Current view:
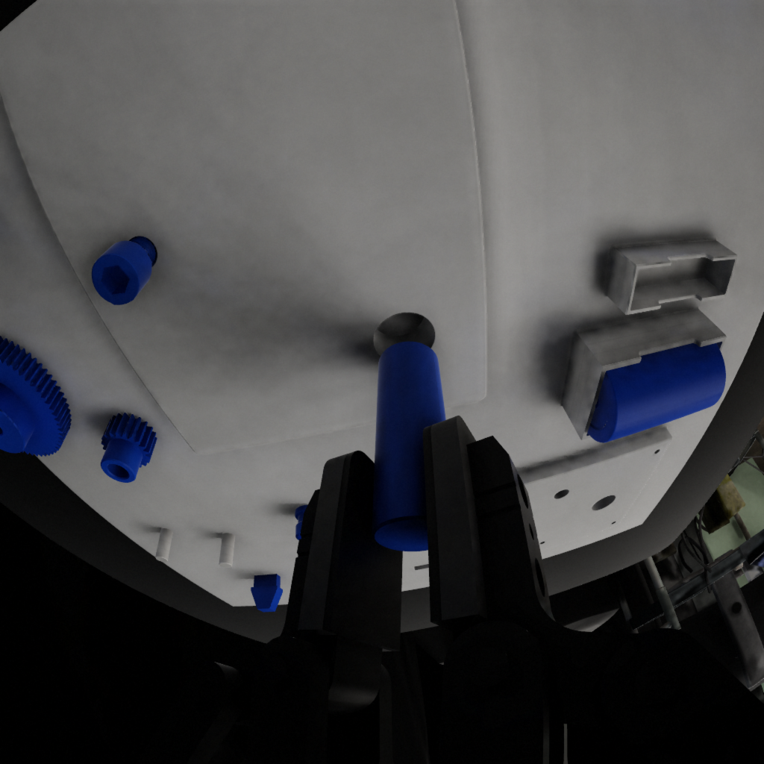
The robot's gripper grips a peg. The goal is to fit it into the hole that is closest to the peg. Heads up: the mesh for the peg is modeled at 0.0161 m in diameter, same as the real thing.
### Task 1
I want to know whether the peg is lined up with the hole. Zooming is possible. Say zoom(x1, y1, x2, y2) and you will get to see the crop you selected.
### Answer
zoom(290, 230, 600, 540)
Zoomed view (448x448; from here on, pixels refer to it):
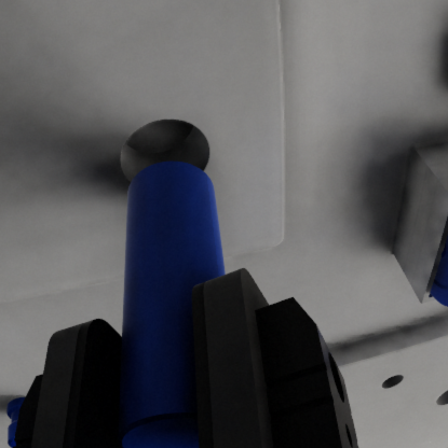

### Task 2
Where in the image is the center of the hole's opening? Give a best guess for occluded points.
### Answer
(165, 157)

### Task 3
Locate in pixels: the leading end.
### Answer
(171, 193)

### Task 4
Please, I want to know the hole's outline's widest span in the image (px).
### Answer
88 px

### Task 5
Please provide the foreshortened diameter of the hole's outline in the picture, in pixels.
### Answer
71 px

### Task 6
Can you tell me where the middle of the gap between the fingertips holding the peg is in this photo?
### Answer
(176, 377)

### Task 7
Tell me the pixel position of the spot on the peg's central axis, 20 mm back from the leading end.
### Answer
(174, 275)

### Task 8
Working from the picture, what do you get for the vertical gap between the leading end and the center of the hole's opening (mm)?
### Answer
6 mm

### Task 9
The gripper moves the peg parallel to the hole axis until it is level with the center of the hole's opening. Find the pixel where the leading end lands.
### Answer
(166, 174)

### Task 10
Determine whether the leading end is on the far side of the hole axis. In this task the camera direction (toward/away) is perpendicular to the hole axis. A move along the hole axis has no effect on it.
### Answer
Yes

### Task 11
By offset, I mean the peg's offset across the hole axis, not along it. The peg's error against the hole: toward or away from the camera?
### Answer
Away

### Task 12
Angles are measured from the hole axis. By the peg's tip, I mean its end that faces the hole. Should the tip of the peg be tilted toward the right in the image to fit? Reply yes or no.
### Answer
no

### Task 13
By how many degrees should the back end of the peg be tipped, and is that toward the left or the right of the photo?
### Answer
7°, toward the right.
